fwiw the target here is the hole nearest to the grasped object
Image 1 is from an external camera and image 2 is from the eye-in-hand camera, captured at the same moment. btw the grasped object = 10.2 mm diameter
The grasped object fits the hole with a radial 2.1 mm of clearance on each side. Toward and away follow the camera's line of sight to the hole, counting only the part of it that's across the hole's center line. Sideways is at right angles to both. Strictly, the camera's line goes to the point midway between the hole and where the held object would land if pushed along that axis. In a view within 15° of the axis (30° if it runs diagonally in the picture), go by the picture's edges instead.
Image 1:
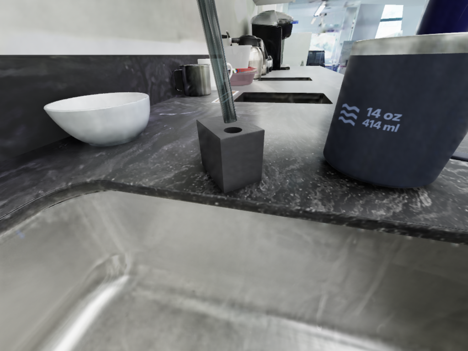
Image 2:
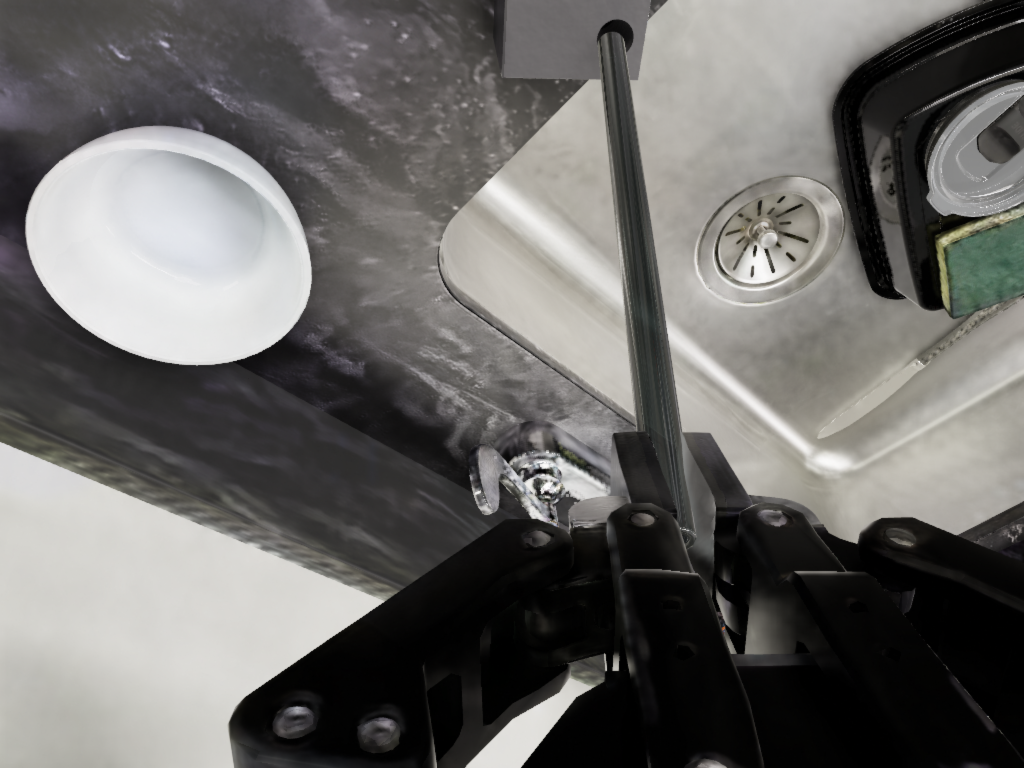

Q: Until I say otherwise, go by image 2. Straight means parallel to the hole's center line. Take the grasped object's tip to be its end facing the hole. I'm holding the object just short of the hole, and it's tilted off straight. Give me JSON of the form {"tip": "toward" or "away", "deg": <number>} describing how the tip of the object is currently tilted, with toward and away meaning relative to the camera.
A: {"tip": "toward", "deg": 3}

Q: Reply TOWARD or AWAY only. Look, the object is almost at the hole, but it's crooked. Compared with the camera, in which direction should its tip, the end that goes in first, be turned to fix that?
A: AWAY

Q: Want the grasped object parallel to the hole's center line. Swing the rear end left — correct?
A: No

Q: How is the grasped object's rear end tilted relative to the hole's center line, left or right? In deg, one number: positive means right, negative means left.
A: -10
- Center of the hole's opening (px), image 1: x=232, y=130
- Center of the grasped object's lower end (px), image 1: x=230, y=121
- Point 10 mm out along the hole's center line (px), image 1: x=232, y=116
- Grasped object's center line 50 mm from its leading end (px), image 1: x=214, y=42
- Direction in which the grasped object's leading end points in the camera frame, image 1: [0.20, 0.84, 0.51]
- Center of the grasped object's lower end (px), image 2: x=611, y=45
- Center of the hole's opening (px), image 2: x=615, y=39
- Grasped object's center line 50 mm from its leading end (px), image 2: x=619, y=115
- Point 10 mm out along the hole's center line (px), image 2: x=620, y=48
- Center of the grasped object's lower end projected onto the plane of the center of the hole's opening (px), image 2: x=608, y=39
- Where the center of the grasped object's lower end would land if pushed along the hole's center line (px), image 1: x=231, y=129
